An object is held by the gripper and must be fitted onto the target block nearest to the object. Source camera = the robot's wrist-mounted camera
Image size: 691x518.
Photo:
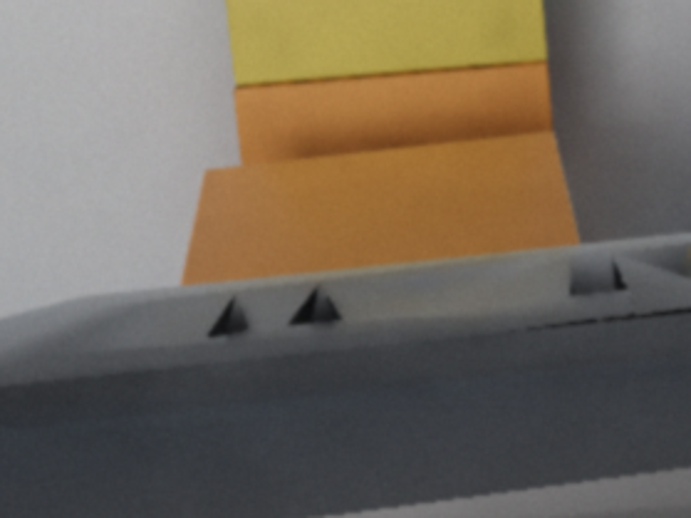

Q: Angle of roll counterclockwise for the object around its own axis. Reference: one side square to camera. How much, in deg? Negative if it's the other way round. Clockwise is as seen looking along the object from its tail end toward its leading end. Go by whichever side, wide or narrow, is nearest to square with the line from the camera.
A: +5

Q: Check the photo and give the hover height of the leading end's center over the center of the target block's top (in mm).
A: 21.9

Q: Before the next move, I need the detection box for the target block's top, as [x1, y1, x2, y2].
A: [230, 61, 574, 391]

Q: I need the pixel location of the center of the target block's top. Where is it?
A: (404, 229)

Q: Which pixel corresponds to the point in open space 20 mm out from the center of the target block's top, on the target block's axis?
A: (395, 275)

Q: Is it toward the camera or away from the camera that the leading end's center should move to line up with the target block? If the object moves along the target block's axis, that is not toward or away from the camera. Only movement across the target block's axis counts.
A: Toward

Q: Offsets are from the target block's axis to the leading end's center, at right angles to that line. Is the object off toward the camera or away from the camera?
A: away from the camera

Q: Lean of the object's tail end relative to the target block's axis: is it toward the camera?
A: No

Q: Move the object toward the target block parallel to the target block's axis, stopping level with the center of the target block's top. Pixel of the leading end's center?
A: (407, 253)

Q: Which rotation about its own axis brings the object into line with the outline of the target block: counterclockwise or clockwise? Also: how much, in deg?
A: 1° clockwise

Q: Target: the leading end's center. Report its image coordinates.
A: (398, 306)
